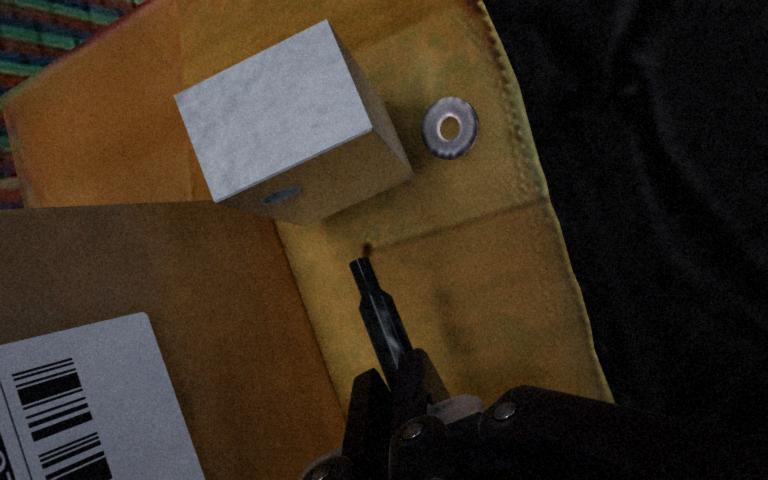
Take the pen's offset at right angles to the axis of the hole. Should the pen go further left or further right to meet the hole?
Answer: left
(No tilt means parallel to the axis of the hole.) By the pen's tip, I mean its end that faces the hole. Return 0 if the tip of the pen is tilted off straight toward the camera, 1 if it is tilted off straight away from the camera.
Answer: 1
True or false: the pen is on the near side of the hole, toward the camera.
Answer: True
